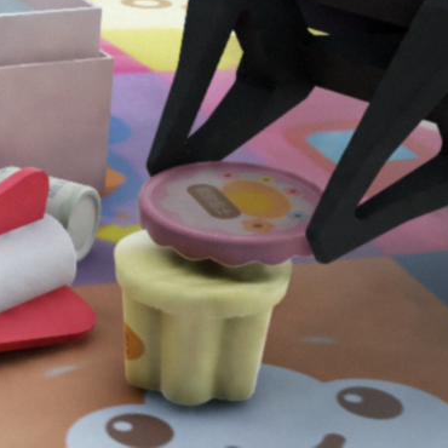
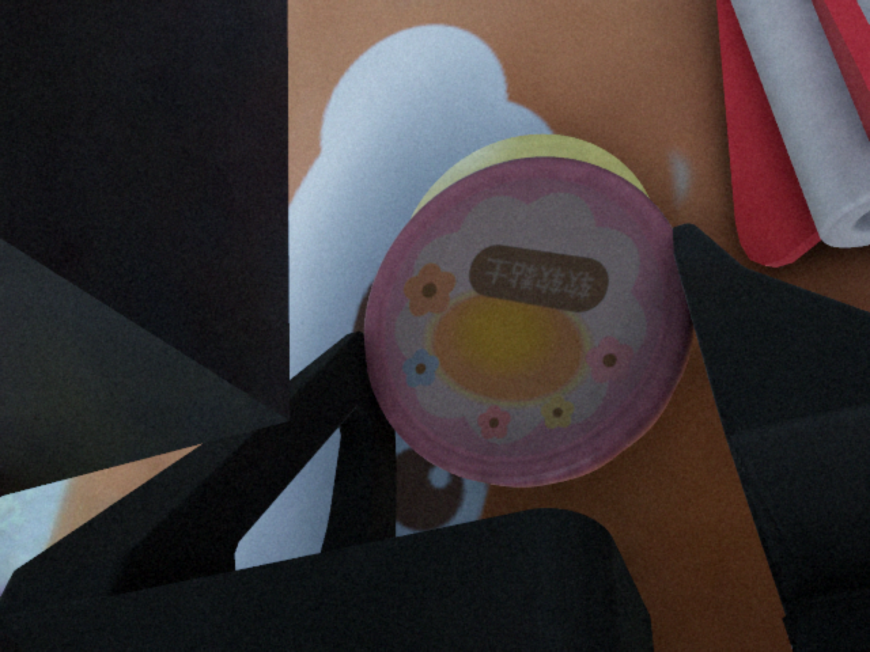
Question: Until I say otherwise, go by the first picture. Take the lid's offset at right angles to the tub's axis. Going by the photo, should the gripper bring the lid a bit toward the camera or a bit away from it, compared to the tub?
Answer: A bit toward the camera, 12.2 mm.
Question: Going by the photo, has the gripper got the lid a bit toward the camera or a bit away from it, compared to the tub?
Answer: A bit away from the camera, 12.2 mm.
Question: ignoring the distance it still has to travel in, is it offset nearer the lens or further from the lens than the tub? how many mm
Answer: further from the lens, 12.2 mm
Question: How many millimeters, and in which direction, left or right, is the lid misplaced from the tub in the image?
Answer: 8.4 mm, right
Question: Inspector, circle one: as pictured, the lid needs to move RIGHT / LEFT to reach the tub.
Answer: Left
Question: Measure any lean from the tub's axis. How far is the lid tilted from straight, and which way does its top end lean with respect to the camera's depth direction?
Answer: 3 degrees, top end toward the camera
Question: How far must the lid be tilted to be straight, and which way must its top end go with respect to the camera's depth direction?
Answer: 3 degrees, top end away from the camera
